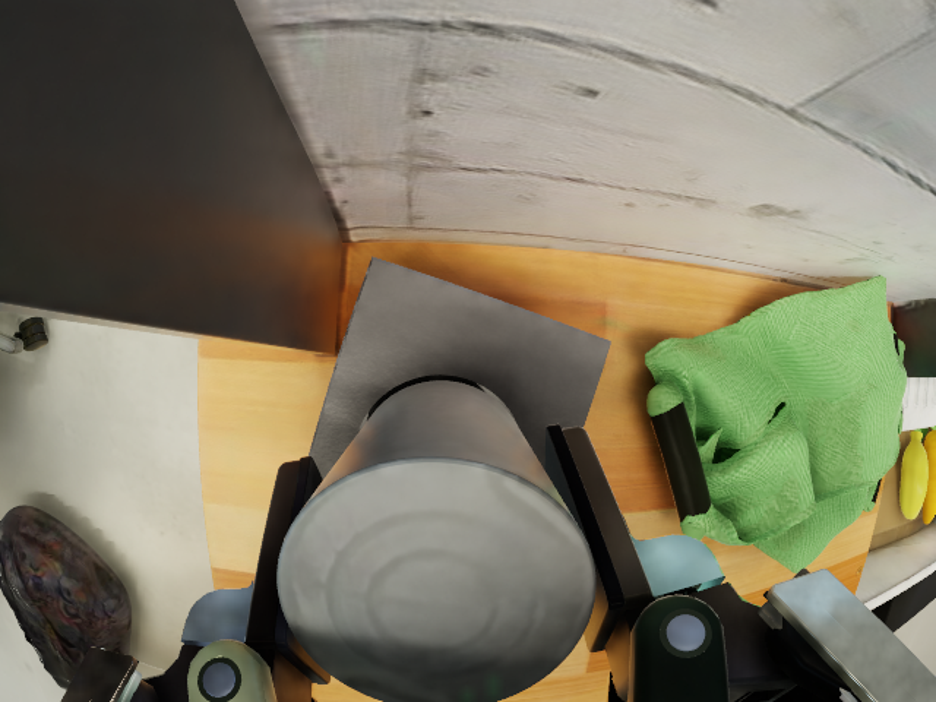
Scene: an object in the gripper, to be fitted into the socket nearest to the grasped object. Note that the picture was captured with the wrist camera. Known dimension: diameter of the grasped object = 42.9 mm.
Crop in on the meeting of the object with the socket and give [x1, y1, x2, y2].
[220, 320, 590, 690]
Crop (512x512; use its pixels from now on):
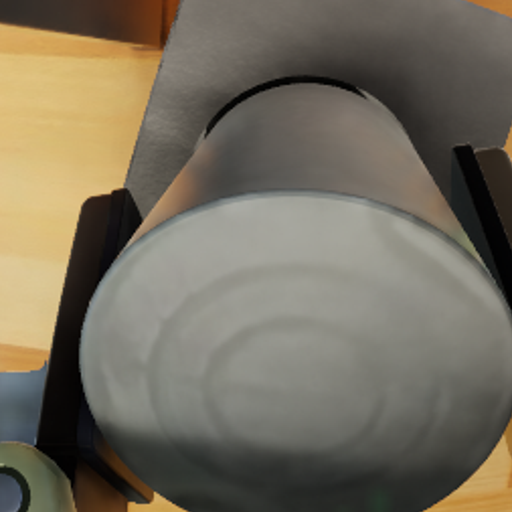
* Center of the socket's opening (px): (305, 194)
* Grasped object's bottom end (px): (307, 198)
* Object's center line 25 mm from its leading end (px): (304, 252)
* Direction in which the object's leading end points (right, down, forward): [-0.04, -0.08, 1.00]
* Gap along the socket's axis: 3.5 mm
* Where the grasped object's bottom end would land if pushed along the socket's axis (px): (306, 193)
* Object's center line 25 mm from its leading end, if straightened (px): (319, 242)
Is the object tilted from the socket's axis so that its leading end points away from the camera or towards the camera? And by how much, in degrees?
2.3 deg towards
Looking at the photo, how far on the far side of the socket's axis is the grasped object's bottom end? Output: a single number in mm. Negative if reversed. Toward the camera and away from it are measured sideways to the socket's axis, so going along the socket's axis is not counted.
-0.1
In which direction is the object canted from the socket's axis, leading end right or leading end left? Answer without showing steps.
Right
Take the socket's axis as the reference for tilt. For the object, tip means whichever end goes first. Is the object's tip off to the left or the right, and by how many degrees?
The right, 5.5°
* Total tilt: 6.0 deg
